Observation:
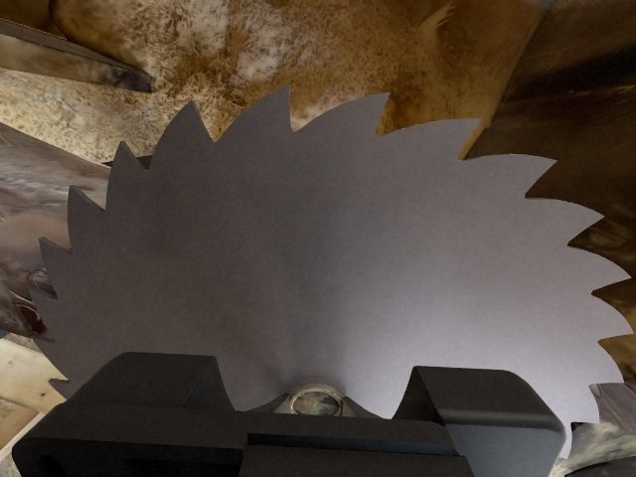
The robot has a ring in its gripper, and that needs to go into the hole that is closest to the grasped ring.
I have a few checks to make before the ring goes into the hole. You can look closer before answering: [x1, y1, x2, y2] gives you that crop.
[260, 340, 360, 440]
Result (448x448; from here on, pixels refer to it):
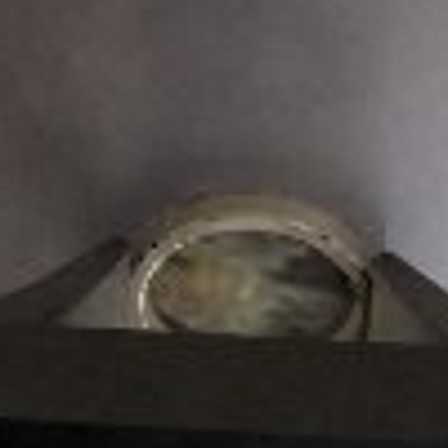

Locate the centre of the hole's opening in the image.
(249, 278)

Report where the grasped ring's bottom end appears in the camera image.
(251, 286)

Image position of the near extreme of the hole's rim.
(253, 191)

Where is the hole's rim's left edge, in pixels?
(125, 269)

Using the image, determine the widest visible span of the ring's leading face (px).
250

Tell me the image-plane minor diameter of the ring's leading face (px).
182

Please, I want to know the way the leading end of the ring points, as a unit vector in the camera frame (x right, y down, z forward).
[0.04, -0.33, 0.94]

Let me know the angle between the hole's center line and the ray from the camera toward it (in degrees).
55

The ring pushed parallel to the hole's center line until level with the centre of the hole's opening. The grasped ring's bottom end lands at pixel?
(252, 268)

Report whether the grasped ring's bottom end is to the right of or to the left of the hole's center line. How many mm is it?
0.3 mm right

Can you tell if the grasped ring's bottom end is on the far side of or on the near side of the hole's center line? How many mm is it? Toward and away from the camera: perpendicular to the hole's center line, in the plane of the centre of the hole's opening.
1.8 mm to the near side

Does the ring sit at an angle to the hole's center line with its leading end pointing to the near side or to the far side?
Far side

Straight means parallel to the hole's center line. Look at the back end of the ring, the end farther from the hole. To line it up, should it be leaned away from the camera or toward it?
Away

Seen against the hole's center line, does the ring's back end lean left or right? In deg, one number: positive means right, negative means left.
0

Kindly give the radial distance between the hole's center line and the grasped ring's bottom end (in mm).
1.8
